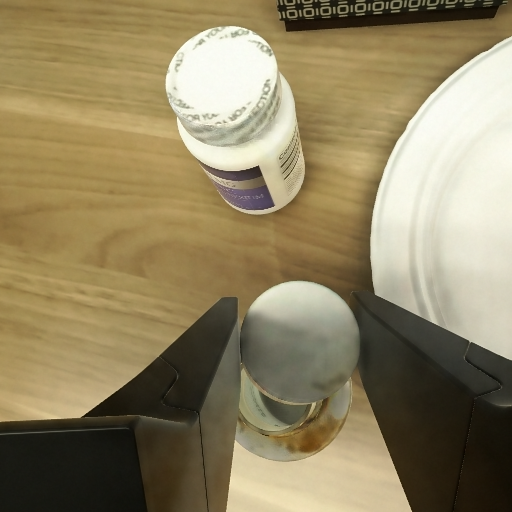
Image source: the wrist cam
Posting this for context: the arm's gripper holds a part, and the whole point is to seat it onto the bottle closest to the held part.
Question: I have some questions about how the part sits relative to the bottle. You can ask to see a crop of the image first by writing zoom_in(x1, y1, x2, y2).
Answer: zoom_in(130, 200, 410, 480)
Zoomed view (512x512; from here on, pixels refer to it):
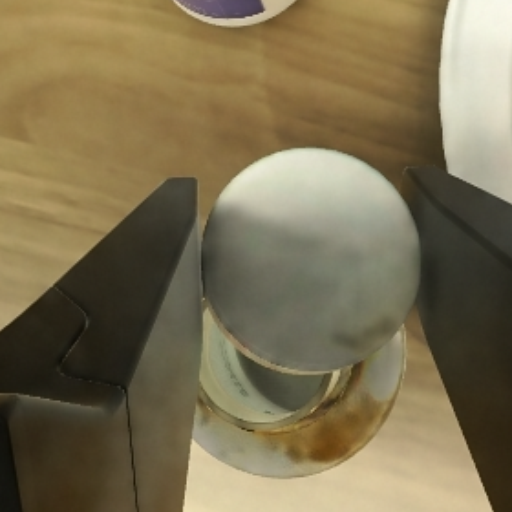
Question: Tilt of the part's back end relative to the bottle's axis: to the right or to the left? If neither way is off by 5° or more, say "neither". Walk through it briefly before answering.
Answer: Leading end at (304, 264)
10 mm back along its center line: (310, 256)
If it were straight, that would be at (296, 261)
The difference has a component of 14.4 px to the right
At about 8.39 px/mm, that's 14.4 / 8.39 = 1.7 mm
Its back end leans asin(1.7 / 10) = 10° that way, so its leading end points to the left
Answer: right
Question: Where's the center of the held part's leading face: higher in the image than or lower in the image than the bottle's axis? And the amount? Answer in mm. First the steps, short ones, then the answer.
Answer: Leading end at (304, 264), bottle at (259, 350)
Gap along the axis ≈ 12.0 mm
Pushed straight on, it lands at (311, 268)
Its miss has a component of 82.5 px toward the top of the picture
Scale that way ≈ 7.19 px/mm
Offset = 82.5 / 7.19 = 11.5 mm
Answer: higher, 11.5 mm
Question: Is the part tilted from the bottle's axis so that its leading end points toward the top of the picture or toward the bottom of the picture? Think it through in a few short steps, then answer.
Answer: Leading end at (304, 264)
10 mm back along its center line: (310, 256)
If it were straight, that would be at (296, 261)
The difference has a component of 4.8 px toward the top of the picture
At about 8.53 px/mm, that's 4.8 / 8.53 = 0.6 mm
Its back end leans asin(0.6 / 10) = 3° that way, so its leading end points toward the bottom of the picture
Answer: down
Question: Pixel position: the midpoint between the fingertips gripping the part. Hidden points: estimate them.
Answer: (285, 210)
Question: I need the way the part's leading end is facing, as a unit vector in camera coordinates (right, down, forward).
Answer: [0.00, 0.28, 0.96]
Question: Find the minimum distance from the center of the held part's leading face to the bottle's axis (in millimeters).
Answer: 13.8 mm
